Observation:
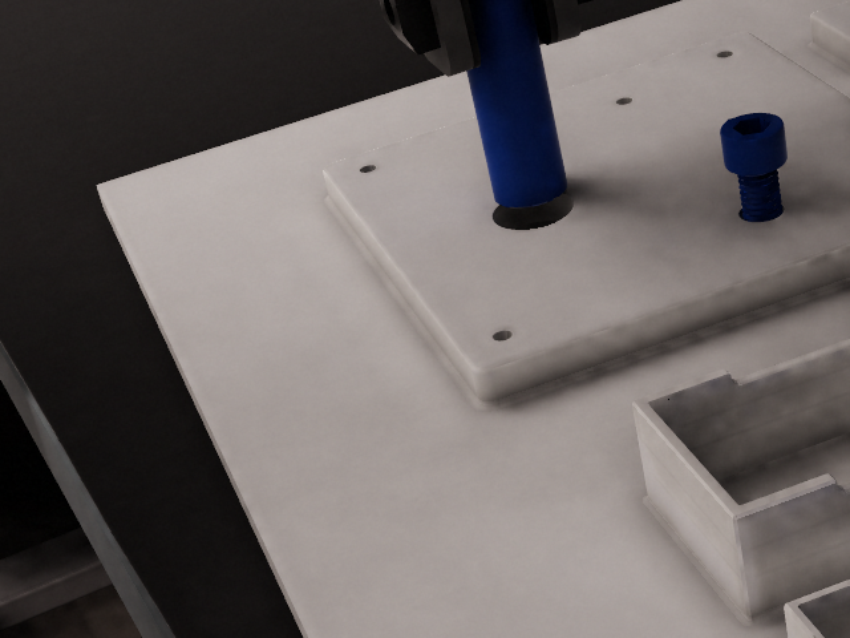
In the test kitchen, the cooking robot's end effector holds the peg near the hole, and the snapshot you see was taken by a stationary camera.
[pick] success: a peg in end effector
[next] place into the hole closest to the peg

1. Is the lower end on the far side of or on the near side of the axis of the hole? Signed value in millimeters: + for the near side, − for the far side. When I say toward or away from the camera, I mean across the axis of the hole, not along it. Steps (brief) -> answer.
Lower end at (531, 193), hole at (532, 209)
Gap along the axis ≈ 0.7 mm
Pushed straight in, it lands at (531, 196)
Its miss has a component of 13.3 px to the far side
Scale that way ≈ 2.08 px/mm
Offset = 13.3 / 2.08 = 6.4 mm
Final answer: -6.4
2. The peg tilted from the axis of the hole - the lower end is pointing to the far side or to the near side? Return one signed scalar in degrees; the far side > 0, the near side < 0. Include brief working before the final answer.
If it were straight, the peg would be seen about 64° from end-on
It's seen about 68° from end-on
Its rear end leans 68 - 64 = 4° to the far side, so its lower end points to the near side
Final answer: -4
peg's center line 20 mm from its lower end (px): (513, 107)
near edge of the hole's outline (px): (536, 227)
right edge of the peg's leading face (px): (568, 185)
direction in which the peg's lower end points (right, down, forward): [0.21, 0.88, 0.43]
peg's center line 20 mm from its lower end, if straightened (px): (515, 108)
